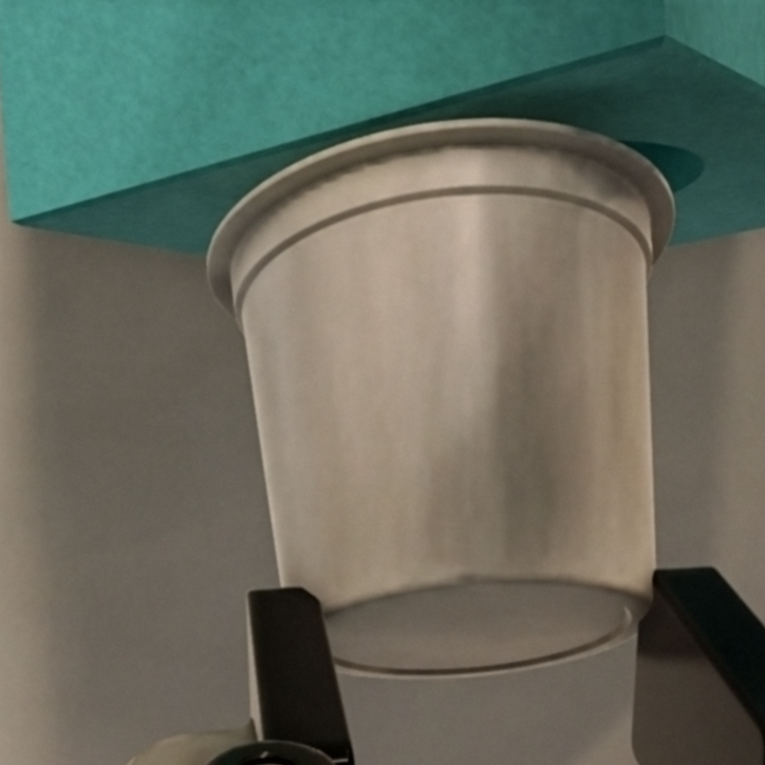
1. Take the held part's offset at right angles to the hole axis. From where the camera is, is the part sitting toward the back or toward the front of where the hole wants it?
front

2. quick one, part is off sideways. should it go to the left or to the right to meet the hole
to the right

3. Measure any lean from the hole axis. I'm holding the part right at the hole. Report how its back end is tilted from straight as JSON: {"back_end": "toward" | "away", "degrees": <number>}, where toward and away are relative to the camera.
{"back_end": "toward", "degrees": 18}
